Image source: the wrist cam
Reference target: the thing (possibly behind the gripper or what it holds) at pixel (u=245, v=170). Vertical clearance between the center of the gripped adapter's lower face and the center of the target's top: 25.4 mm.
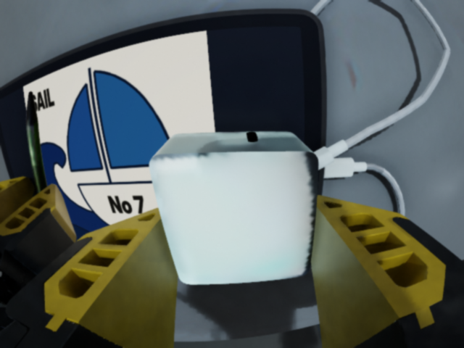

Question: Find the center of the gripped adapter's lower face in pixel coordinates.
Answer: (239, 194)
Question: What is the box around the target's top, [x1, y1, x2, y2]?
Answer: [142, 9, 321, 279]
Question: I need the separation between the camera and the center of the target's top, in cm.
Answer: 11.9 cm
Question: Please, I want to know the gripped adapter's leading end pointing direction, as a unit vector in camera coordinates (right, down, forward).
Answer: [-0.01, -0.40, 0.91]
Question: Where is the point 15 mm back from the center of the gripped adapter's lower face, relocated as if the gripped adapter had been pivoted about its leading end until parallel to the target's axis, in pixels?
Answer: (238, 213)
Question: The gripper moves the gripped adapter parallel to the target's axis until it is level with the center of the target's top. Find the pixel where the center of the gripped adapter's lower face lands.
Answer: (240, 171)
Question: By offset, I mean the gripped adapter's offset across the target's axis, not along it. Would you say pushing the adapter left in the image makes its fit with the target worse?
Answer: Yes
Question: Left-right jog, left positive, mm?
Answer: -2.7 mm
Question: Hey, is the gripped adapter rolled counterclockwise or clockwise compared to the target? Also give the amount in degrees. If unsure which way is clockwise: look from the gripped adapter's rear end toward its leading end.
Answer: 1° clockwise
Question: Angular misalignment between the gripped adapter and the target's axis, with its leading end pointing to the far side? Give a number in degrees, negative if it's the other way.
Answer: -2
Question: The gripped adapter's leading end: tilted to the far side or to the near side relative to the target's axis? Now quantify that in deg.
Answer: 2° to the near side
